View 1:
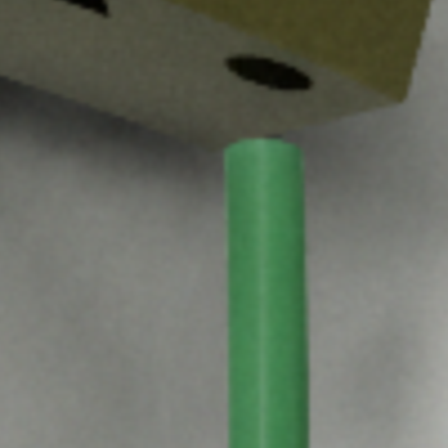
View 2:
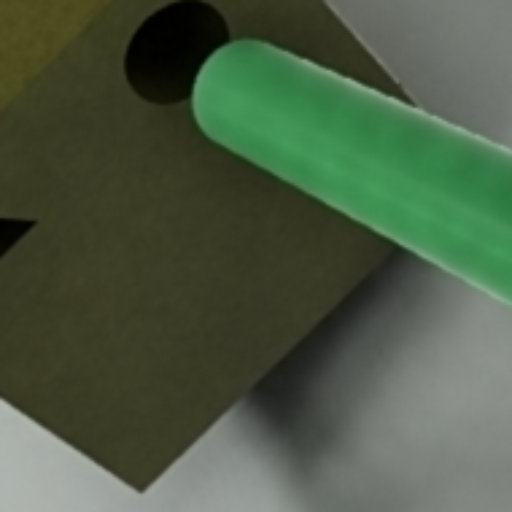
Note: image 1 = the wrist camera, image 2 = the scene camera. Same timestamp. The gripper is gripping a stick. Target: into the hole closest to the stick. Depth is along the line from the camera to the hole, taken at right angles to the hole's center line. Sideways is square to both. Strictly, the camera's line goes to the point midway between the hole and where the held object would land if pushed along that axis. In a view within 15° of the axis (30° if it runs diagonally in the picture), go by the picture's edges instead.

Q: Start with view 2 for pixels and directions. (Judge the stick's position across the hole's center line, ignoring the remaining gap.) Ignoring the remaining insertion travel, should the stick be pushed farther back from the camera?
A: Yes.
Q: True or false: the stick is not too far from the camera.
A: True
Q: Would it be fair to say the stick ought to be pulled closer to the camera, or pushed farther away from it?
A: pushed
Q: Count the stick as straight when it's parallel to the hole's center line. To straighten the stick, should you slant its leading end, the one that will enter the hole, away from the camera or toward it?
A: toward
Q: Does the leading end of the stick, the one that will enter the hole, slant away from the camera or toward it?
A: away
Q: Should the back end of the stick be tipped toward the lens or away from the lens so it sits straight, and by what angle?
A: Away from the lens, 13°
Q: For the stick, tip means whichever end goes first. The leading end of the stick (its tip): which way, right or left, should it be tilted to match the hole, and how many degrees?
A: Right, 10°
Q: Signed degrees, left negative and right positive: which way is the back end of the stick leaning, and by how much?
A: +10°
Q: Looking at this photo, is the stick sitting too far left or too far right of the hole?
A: It's sitting too far right.
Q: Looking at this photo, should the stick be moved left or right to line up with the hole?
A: It should be moved left.
